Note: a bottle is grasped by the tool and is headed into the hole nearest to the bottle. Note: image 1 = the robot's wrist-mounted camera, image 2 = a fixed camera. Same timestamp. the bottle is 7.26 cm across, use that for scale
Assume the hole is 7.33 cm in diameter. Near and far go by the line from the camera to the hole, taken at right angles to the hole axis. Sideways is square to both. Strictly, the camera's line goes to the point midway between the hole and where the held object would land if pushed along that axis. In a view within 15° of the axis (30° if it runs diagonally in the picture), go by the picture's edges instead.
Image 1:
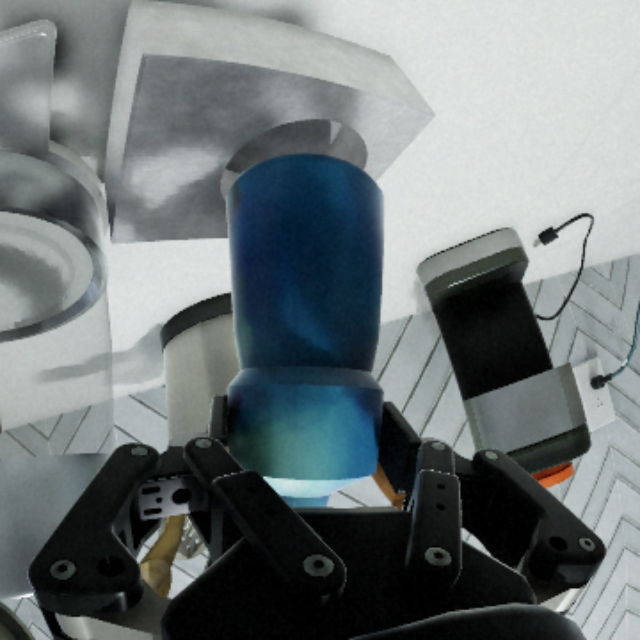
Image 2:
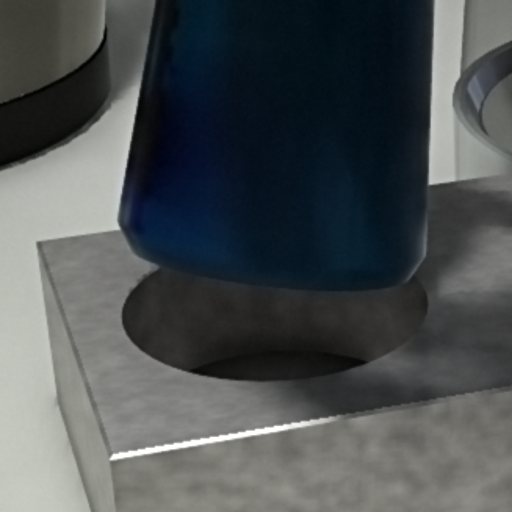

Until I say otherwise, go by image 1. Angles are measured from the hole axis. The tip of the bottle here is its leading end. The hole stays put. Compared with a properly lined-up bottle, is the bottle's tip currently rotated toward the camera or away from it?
The tip is rotated 2° toward the camera.
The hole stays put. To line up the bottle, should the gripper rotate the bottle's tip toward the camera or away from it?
Rotate the tip 2° away from the camera.
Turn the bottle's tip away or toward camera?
away
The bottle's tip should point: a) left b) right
a
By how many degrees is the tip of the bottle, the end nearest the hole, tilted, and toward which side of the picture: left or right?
18° to the right
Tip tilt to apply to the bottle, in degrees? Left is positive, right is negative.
+18°
